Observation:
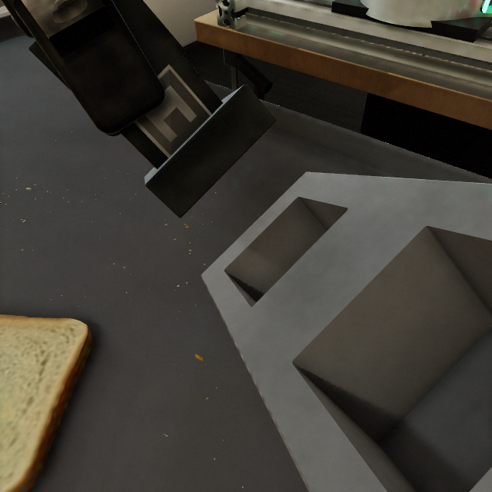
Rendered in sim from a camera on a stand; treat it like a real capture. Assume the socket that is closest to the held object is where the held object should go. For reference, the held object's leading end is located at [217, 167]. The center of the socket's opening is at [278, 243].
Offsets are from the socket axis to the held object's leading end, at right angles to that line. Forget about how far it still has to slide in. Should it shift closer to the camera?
Yes

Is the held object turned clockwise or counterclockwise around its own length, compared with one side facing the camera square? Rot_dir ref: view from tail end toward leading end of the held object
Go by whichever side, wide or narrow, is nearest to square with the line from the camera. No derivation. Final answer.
counterclockwise

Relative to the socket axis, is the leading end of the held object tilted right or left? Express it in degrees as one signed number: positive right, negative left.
1

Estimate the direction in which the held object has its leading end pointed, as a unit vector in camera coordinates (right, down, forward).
[0.67, 0.67, 0.33]

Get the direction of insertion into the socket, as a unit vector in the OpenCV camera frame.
[0.66, 0.68, 0.32]

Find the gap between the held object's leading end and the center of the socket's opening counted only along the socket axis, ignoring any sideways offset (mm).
35.1

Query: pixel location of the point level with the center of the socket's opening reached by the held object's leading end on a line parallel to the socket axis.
[281, 238]

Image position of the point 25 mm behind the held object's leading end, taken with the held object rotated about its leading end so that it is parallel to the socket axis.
[164, 109]

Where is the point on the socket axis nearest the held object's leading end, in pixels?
[213, 172]
